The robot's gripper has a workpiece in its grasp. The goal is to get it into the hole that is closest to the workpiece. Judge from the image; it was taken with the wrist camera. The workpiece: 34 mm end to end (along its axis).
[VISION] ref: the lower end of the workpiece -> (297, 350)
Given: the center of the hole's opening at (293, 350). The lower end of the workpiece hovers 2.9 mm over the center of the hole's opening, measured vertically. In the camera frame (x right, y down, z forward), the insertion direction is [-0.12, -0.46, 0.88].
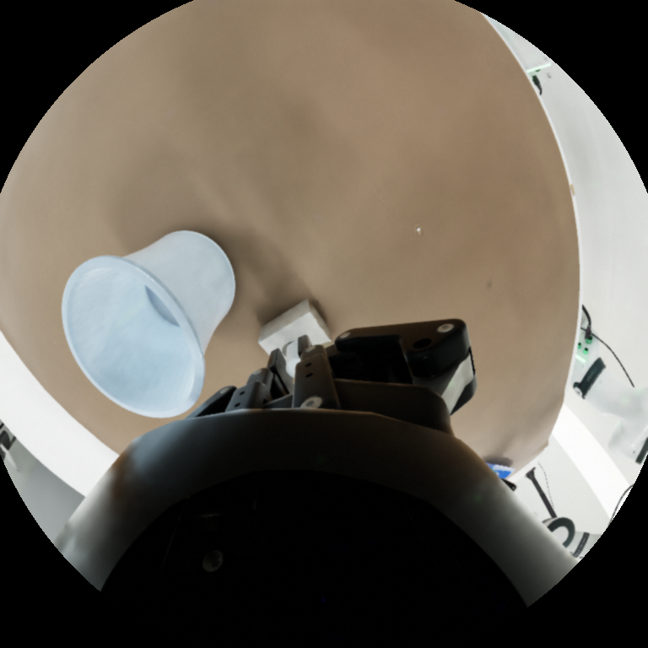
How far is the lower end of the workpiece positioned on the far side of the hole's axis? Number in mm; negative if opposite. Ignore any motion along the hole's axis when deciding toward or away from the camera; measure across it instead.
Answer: -2
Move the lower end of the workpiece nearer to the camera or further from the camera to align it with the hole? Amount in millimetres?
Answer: Further, 2 mm
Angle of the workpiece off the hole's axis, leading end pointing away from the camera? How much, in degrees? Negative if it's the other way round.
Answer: 15
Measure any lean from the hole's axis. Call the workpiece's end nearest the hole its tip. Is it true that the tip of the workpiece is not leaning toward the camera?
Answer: Yes
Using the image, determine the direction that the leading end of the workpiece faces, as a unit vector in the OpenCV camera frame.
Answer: [-0.13, -0.21, 0.97]
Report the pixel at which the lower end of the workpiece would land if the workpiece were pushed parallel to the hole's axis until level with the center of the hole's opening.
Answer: (297, 348)
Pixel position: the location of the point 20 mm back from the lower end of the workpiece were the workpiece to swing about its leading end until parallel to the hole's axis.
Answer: (298, 367)
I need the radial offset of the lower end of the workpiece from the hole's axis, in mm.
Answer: 3 mm
